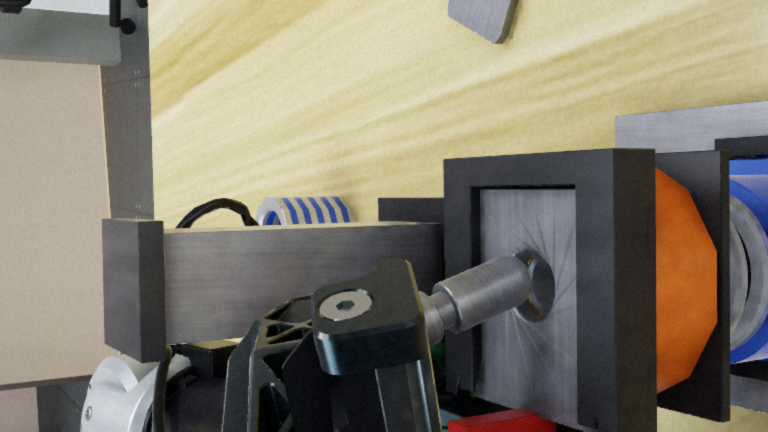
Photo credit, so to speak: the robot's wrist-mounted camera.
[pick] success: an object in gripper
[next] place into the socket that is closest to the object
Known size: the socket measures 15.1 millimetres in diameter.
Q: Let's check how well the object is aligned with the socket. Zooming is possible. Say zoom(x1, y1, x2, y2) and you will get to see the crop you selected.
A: zoom(400, 200, 610, 410)
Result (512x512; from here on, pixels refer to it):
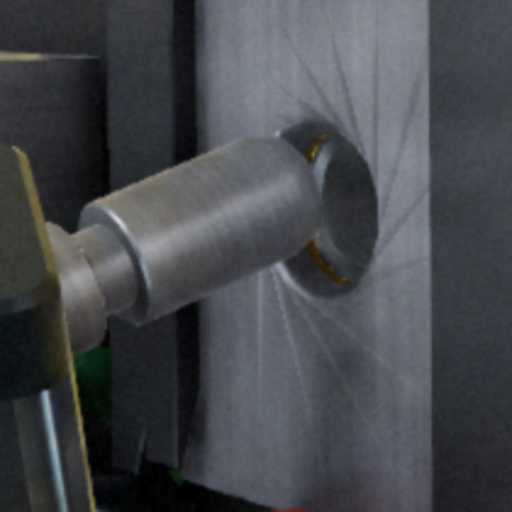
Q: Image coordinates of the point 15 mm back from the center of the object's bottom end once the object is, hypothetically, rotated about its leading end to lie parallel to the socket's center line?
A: x=163, y=195
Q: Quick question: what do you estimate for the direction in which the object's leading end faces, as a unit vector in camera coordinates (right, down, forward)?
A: [0.86, -0.33, 0.39]
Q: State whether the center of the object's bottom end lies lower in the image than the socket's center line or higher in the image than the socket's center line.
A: Higher
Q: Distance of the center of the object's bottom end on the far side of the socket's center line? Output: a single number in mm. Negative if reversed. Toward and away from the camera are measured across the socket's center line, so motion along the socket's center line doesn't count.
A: 0.5
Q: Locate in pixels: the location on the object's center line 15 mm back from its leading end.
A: x=160, y=243
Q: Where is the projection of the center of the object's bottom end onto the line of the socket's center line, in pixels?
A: x=297, y=210
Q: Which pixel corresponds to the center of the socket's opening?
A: x=316, y=209
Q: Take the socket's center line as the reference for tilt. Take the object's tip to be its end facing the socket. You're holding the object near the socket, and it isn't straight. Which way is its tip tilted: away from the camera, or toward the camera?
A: toward
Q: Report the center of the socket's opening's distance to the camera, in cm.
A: 21.6 cm
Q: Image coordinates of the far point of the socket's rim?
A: x=261, y=213
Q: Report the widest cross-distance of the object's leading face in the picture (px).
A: 117 px
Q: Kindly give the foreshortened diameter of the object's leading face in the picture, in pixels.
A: 57 px
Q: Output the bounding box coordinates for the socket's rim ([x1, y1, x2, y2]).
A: [262, 123, 373, 296]
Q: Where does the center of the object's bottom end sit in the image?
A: x=291, y=185
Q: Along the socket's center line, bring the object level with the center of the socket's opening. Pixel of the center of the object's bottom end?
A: x=310, y=184
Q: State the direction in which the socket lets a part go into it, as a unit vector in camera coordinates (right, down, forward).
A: [0.86, -0.03, 0.52]
